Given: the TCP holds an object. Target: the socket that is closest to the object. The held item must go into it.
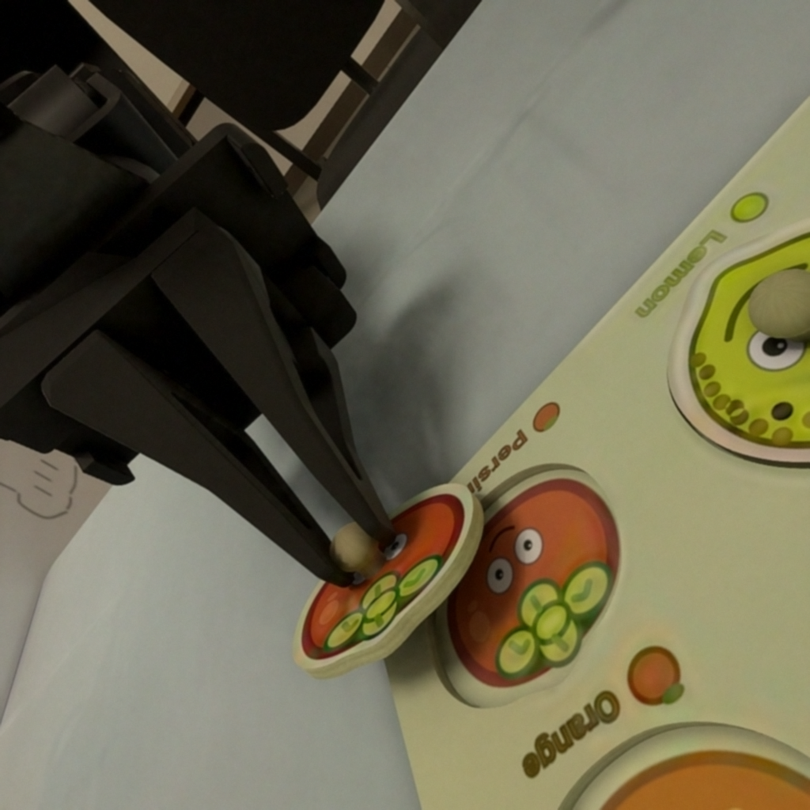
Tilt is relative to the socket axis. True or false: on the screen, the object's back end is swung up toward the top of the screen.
True
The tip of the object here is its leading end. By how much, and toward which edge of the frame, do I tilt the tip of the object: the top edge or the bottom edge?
20° toward the top edge
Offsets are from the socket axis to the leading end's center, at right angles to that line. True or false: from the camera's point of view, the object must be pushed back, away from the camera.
False
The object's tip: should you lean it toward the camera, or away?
away
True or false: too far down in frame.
True
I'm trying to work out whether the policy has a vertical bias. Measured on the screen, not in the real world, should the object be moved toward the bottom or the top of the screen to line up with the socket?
Top
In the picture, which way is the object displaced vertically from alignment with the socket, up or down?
Down
